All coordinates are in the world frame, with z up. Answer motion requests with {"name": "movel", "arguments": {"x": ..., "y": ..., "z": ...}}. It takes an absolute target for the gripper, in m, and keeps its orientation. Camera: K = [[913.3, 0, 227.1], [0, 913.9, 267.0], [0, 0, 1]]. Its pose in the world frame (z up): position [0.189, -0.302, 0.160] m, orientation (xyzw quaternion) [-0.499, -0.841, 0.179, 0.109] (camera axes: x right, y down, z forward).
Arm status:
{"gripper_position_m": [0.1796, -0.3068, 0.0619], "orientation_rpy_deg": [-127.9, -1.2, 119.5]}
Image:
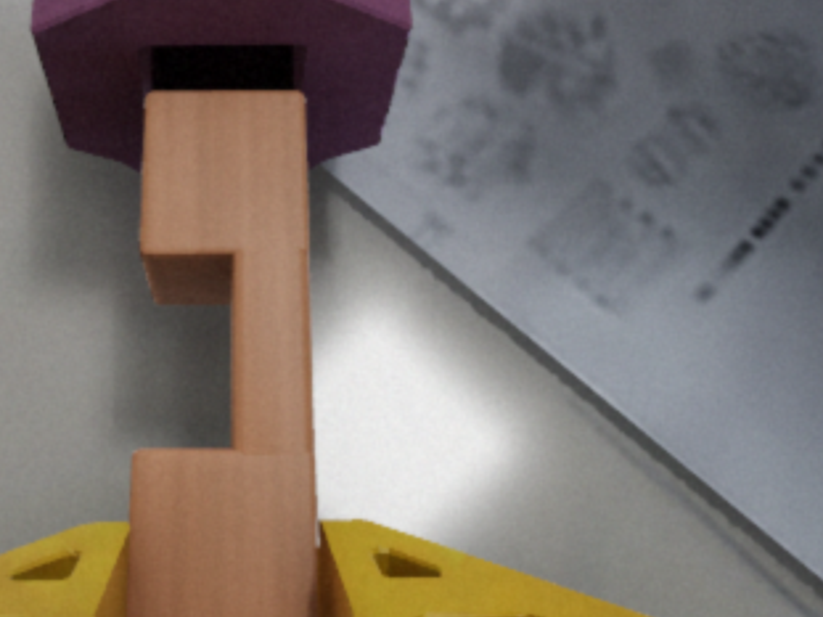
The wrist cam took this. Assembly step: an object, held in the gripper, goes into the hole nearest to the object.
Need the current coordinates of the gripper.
[0.1796, -0.3068, 0.0619]

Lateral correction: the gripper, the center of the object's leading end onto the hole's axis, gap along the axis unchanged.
{"name": "movel", "arguments": {"x": 0.1798, "y": -0.3072, "z": 0.0621}}
